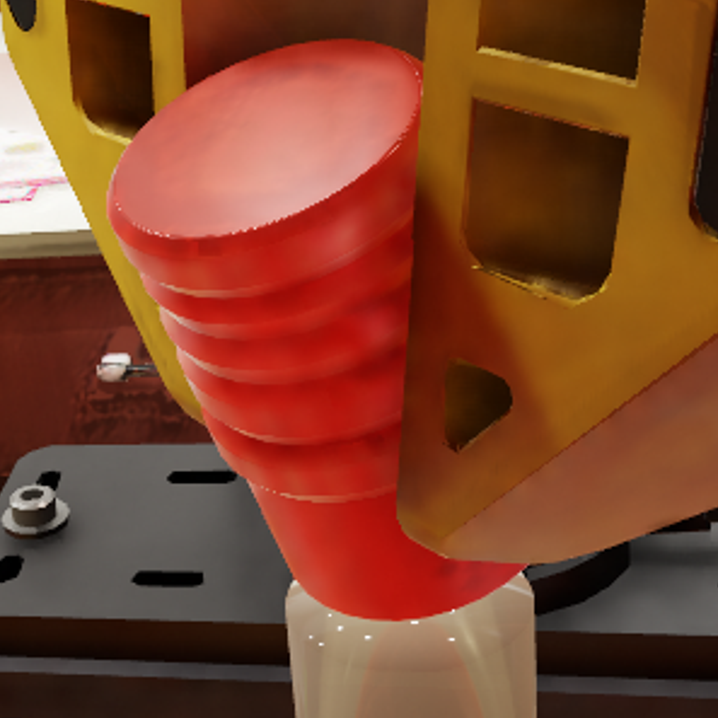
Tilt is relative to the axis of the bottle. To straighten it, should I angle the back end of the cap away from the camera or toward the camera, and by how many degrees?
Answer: Away from the camera, 12 degrees
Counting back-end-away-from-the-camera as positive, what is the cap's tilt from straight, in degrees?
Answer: -12 degrees
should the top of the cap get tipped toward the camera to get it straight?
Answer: no
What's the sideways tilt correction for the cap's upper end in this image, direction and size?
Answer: Right, 14°
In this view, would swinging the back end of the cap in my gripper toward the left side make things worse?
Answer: Yes
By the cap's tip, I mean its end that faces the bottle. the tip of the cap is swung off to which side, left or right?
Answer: right
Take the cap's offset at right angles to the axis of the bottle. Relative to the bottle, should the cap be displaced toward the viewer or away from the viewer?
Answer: Toward the viewer
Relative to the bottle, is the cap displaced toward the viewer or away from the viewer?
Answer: Away from the viewer
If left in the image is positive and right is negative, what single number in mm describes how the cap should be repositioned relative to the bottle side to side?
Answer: +1.3 mm
